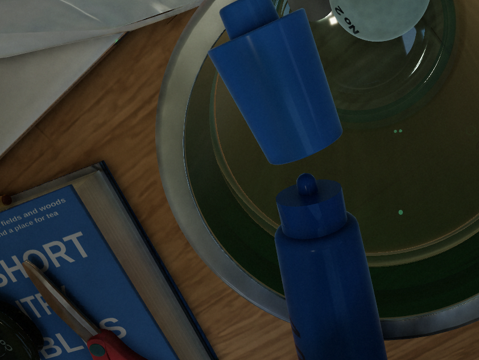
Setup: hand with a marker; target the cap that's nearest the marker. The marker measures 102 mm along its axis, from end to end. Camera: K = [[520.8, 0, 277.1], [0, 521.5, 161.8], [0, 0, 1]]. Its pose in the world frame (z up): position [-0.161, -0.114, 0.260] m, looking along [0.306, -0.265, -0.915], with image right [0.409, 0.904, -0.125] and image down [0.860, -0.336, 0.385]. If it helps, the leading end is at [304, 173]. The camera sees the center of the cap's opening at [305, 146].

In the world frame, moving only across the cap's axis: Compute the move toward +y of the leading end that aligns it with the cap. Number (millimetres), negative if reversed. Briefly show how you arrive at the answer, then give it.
Move to the right ≈ 2.2 mm, along [0.01, 0.97, -0.22]
Move further from the camera ≈ -0.3 mm, along [0.06, -0.22, -0.97]
y: 2.2 × 0.97 + -0.3 × -0.22 = 2.2 mm
=> 2.2
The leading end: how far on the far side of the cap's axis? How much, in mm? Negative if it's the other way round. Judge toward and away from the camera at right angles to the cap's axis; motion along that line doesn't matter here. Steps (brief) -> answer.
Leading end at [304, 173], cap at [305, 146]
Gap along the axis ≈ 4.6 mm
Pushed straight in, it lands at [294, 150]
Its miss has a component of 0.4 px further from the camera
Scale that way ≈ 1.35 px/mm
Offset = 0.4 / 1.35 = 0.3 mm
=> 0.3
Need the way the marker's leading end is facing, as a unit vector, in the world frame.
[-0.98, 0.20, -0.07]
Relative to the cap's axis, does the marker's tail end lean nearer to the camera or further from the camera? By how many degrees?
2° further
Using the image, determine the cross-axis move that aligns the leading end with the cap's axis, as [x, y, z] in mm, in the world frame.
[0.0, 2.2, -0.2]
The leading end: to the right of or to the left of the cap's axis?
left
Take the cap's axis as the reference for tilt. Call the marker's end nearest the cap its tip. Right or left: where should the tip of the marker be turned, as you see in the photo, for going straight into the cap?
left
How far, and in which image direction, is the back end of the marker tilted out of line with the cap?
11° to the left
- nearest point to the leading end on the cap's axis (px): [315, 169]
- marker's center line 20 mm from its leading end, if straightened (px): [344, 265]
